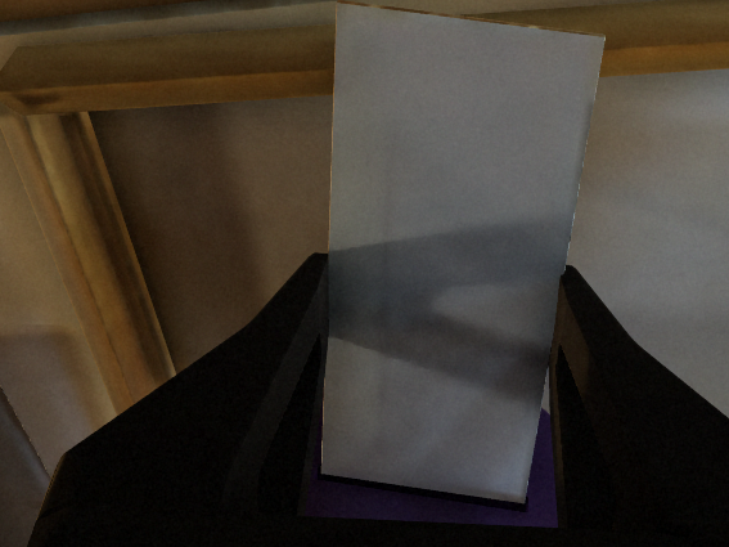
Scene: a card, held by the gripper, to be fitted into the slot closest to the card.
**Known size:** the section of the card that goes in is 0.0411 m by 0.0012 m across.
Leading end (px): [421, 488]
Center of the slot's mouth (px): [420, 487]
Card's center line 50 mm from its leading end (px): [443, 275]
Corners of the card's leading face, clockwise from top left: [322, 470], [523, 501], [523, 506], [320, 474]
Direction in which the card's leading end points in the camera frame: [-0.08, 0.85, 0.51]
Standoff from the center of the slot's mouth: 2.4 mm
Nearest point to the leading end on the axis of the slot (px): [421, 480]
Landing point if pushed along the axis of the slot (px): [421, 495]
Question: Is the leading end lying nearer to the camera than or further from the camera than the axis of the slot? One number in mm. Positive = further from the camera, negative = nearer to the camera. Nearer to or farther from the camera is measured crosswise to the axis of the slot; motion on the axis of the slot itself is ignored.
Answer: -1.9
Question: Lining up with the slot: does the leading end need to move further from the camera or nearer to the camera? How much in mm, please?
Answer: Further, 1.9 mm
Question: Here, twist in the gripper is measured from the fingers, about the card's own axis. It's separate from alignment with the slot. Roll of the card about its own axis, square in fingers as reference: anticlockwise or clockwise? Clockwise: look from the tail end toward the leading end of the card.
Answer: Clockwise
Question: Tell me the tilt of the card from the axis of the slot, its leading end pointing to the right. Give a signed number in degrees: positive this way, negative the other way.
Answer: -1
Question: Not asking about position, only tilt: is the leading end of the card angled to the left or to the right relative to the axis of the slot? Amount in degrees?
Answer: Left, 1°
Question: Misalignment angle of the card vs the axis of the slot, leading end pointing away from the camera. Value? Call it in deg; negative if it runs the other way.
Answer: -8
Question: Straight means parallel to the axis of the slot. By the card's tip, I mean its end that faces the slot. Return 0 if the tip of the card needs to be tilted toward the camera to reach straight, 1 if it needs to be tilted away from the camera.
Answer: 1
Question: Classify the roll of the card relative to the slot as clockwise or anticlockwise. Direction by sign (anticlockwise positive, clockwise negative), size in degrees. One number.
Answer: 0
